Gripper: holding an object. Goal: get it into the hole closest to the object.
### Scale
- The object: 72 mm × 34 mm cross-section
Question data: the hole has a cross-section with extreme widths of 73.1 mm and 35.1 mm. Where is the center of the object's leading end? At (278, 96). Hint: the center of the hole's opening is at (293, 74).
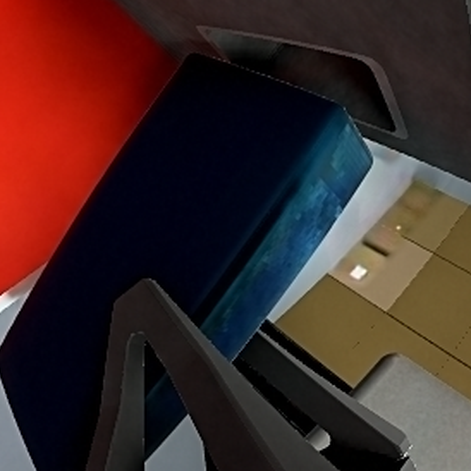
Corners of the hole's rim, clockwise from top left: (201, 28), (368, 61), (398, 134), (248, 83)
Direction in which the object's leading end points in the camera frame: [0.57, -0.82, -0.01]
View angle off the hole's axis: 68°
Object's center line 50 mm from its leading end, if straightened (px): (190, 220)
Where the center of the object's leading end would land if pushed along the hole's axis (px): (293, 74)
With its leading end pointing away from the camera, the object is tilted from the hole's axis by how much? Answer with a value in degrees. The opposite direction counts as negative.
-4
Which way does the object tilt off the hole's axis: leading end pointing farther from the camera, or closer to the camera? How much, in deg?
Closer, 4°
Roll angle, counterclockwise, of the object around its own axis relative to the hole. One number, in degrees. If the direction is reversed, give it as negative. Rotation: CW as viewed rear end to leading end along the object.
-1
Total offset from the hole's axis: 0.3 mm
